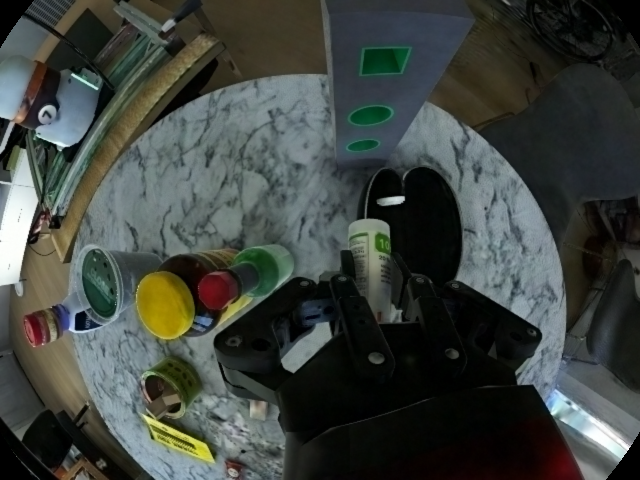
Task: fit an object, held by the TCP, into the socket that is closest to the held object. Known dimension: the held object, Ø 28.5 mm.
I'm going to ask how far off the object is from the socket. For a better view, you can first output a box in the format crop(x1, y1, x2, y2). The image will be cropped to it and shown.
crop(230, 50, 510, 330)
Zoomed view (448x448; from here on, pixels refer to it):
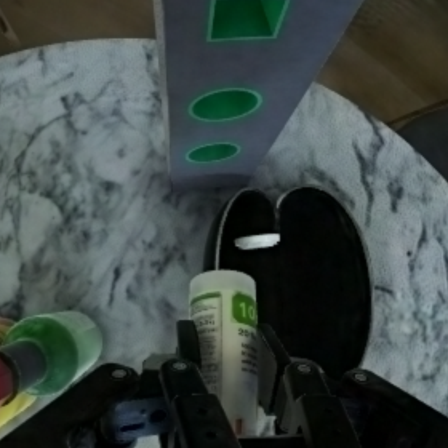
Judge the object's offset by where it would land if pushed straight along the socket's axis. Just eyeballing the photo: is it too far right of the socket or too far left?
It's too far left.
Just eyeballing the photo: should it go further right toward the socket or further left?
It should go further right.
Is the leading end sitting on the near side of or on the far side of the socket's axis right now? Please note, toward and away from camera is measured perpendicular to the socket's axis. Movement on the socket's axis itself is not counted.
far side
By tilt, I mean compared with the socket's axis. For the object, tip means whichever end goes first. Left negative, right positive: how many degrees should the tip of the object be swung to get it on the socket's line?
-5°
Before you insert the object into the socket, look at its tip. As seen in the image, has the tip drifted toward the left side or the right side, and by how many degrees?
The right side, 5 degrees
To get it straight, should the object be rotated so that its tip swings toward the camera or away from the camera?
Toward the camera
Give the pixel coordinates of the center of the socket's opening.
x=225, y=105
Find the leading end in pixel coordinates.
x=222, y=285
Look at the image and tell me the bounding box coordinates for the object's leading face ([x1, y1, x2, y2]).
[190, 269, 255, 299]
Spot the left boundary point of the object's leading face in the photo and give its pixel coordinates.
x=190, y=287
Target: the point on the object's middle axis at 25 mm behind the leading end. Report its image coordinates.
x=222, y=340
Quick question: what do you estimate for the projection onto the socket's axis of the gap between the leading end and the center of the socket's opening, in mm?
80.1
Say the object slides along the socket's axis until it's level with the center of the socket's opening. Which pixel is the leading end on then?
x=194, y=113
